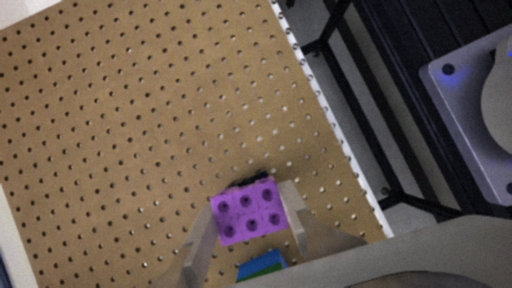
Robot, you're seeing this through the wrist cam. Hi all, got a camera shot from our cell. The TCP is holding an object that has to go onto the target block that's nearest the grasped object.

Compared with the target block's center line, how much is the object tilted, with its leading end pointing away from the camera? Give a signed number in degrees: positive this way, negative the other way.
4
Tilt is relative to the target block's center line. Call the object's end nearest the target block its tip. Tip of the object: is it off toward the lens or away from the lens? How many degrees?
Away from the lens, 4°
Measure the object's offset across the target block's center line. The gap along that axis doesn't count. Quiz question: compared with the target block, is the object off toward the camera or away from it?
Away from it
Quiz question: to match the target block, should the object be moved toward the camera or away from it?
Toward it
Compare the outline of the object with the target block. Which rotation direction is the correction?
Counterclockwise
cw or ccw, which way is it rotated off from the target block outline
cw
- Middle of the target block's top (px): (251, 195)
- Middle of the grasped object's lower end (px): (251, 201)
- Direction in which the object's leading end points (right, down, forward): [0.04, 0.10, 0.99]
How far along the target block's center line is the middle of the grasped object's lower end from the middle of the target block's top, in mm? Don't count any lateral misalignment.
Can't tell exactly at this size: probably 5 to 26 mm. A closer look would help.
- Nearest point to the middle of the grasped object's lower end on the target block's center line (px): (250, 198)
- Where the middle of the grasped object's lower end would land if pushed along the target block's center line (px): (252, 197)
